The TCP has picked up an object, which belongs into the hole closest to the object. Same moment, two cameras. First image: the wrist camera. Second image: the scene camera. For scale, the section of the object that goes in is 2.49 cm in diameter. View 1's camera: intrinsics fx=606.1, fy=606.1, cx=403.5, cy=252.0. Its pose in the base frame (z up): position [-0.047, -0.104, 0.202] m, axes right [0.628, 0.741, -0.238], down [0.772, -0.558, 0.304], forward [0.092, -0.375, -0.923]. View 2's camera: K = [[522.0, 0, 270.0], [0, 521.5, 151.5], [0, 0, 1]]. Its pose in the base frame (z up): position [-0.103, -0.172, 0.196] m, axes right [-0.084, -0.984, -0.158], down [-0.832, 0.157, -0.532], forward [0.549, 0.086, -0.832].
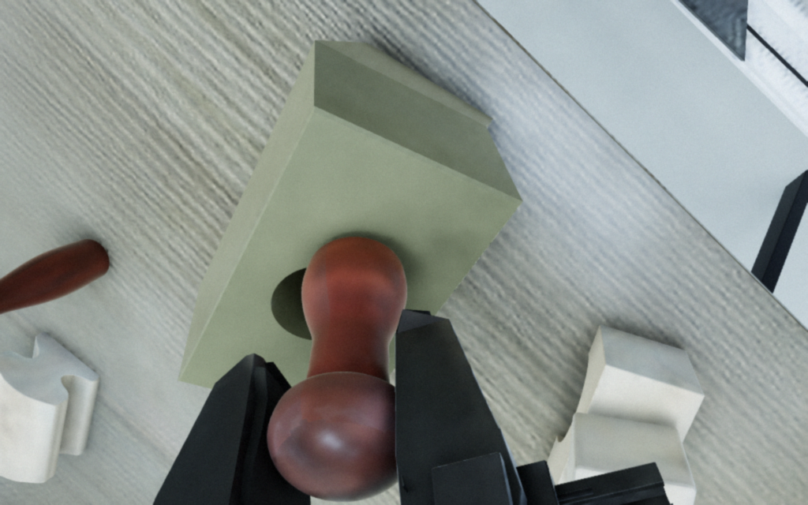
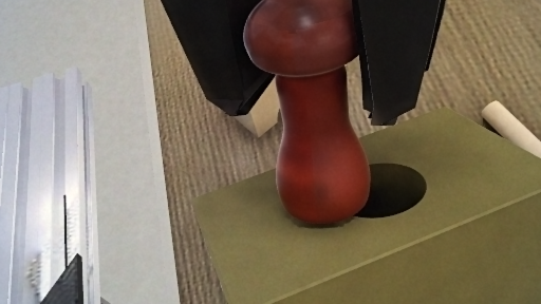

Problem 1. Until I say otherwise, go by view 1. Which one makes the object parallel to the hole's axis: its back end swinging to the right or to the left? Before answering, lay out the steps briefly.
Leading end at [355, 274]
50 mm back along its center line: [343, 449]
If it were straight, that would be at [369, 449]
The difference has a component of 26.3 px to the left
At about 5.55 px/mm, that's 26.3 / 5.55 = 4.7 mm
Its back end leans asin(4.7 / 50) = 5° that way, so its leading end points to the right
=> right

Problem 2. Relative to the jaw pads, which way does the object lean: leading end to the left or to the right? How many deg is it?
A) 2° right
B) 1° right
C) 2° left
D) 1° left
A

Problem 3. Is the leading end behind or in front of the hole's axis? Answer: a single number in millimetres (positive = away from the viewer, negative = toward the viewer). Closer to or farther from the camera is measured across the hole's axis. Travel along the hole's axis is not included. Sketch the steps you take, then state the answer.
View 1: leading end at [355, 274], hole at [322, 305]
View 2: leading end at [324, 196], hole at [377, 188]
Let g be the gap along the axis, d the offset away from view 1's camera, and s the offset to the right in view 1
s ≈ 8.7 mm
In view 1 it looks -7.4 mm out along the axis: 0.67 g + 0.74 d - 0.03 s = -7.4
In view 2 it looks -14.2 mm across the axis (right is positive): 0.62 d - 0.78 s = -14.2
Solving: g = 2.6 mm, d = -12.0 mm
=> -12.0

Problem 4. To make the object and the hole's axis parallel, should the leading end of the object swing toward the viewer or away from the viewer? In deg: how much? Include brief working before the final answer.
If it were straight, the object would be seen about 40° from end-on
It's seen about 40° from end-on
Its back end leans 40 - 40 = 0°
=> 0°
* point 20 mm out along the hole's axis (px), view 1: [322, 362]
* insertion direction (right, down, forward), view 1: [-0.11, -0.61, 0.79]
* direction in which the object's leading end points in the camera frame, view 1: [-0.02, -0.61, 0.79]
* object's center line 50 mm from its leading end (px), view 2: [303, 19]
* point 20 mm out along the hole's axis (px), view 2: [368, 125]
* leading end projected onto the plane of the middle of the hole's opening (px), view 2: [326, 202]
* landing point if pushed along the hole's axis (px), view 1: [355, 268]
